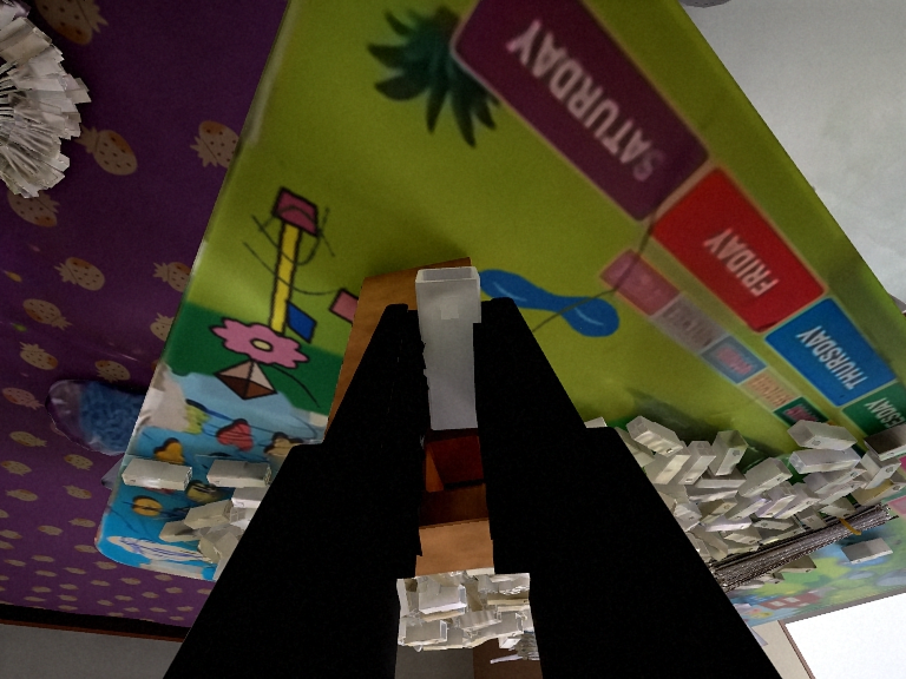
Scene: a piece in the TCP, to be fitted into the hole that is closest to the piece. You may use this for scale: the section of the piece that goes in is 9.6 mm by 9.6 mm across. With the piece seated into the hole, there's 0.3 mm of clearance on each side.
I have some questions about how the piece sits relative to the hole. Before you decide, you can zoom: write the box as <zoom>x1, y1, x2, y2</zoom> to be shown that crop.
<zoom>320, 270, 620, 570</zoom>
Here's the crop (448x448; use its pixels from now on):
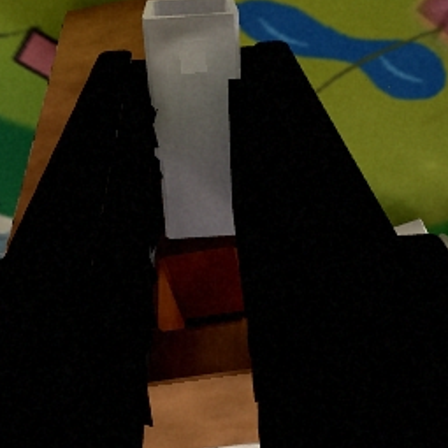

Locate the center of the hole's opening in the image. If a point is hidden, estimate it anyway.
[199, 286]

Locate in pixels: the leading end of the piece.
[202, 215]

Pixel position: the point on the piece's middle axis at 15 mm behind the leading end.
[195, 102]

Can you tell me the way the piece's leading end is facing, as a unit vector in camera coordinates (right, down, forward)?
[0.06, 0.93, 0.37]

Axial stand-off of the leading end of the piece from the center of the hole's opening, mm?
6.1 mm

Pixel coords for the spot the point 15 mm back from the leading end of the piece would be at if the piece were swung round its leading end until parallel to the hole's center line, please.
[176, 127]

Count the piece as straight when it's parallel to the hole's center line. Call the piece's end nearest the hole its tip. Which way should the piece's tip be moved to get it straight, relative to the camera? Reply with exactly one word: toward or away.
away

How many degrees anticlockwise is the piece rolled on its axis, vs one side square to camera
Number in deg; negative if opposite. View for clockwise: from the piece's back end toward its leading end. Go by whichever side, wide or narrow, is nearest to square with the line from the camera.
0

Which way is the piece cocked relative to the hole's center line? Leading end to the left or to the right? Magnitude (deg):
12° left

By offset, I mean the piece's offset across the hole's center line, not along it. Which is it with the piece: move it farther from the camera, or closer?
Move it closer to the camera, 5.2 mm.

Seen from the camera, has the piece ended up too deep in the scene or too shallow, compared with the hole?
Too deep

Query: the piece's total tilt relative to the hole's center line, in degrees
20

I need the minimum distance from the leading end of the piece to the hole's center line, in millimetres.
6.0
